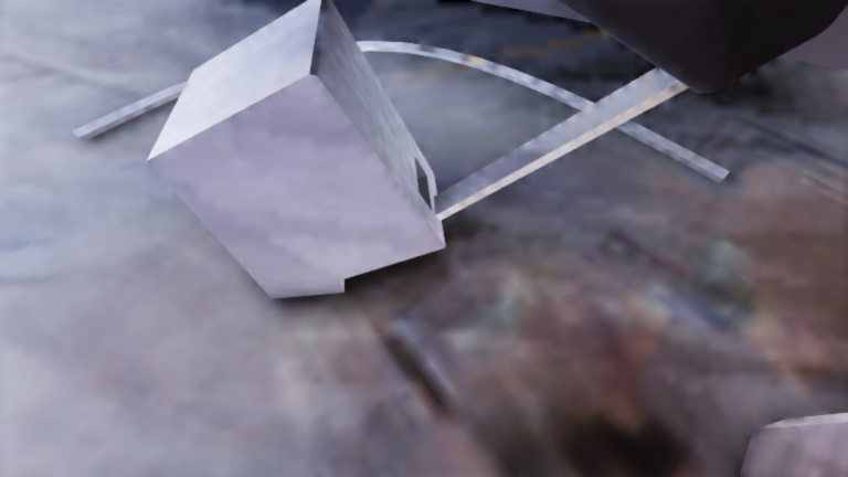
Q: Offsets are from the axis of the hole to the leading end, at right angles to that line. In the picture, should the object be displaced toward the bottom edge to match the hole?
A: No

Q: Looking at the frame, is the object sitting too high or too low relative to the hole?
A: Too low

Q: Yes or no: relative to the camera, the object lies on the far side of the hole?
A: No

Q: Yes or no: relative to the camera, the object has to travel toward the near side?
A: No

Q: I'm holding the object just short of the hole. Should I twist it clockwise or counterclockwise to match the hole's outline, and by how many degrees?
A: Counterclockwise, 8 degrees.

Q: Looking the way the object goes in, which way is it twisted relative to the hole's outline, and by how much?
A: Clockwise, 8°

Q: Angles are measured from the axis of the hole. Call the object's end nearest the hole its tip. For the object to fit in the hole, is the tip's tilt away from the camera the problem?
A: Yes

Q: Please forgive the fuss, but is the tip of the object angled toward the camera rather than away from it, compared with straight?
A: No

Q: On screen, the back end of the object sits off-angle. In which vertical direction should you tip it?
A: Down
